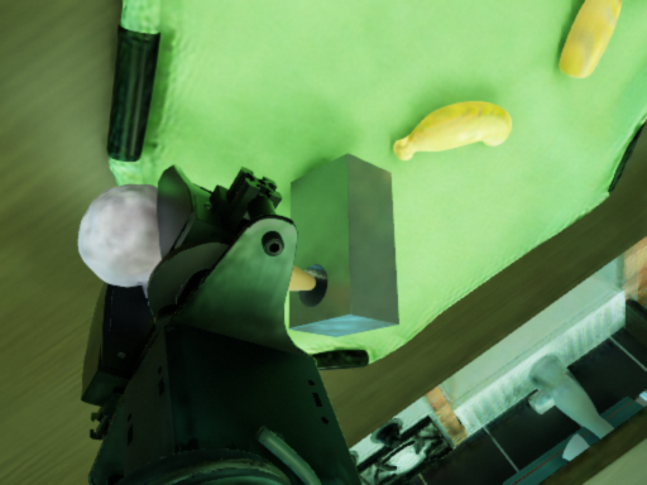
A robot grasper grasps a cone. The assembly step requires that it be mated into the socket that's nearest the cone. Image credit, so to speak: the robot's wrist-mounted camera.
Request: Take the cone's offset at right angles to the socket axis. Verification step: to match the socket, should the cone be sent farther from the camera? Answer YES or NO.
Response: YES
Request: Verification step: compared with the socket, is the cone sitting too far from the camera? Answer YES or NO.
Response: NO
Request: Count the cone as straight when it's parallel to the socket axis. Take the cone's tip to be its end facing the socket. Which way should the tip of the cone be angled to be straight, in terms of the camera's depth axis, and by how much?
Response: Away from the camera, 4°
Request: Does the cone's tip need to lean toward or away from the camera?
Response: It needs to lean away from the camera.
